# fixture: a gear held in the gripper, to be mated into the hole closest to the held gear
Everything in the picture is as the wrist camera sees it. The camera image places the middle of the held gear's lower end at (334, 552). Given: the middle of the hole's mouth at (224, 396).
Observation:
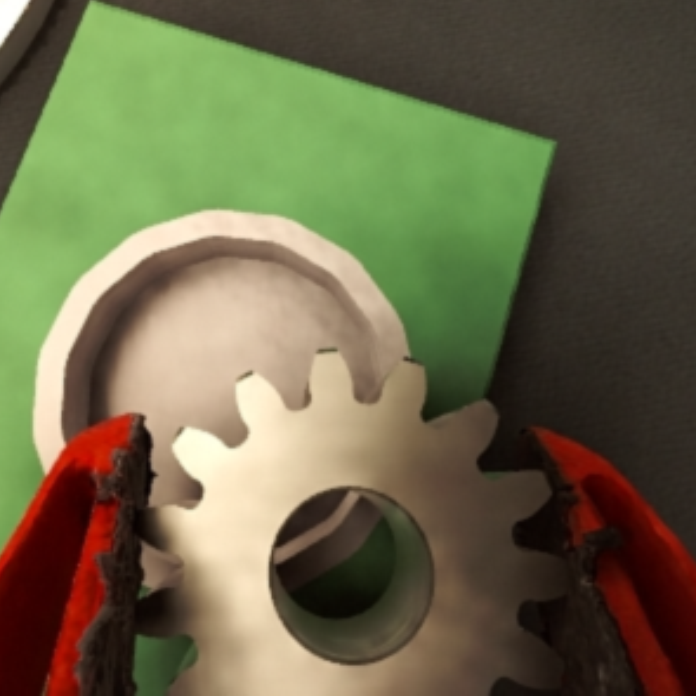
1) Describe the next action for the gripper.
Swing the gear's rear end 3.6° toward the bottom of the picture, pivoting on its leading end. Move the gear 14.1 mm to the left and 18.8 mm toward the top of the picture. Then guide it straight in.
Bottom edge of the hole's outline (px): (222, 573)
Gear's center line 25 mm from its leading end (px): (351, 572)
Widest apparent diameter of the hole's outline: 336 px
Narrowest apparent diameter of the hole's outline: 325 px
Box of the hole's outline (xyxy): [62, 236, 390, 571]
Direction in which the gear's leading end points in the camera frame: [0.00, 0.29, 0.96]
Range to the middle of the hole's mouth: 11.5 cm
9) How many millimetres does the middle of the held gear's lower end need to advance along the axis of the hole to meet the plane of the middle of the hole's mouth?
Hard to tell when looking along the axis: roughly 0 to 7 mm. A side view would help.
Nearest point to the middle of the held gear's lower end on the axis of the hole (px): (222, 395)
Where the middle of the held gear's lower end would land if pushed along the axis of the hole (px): (333, 547)
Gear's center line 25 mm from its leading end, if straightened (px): (347, 590)
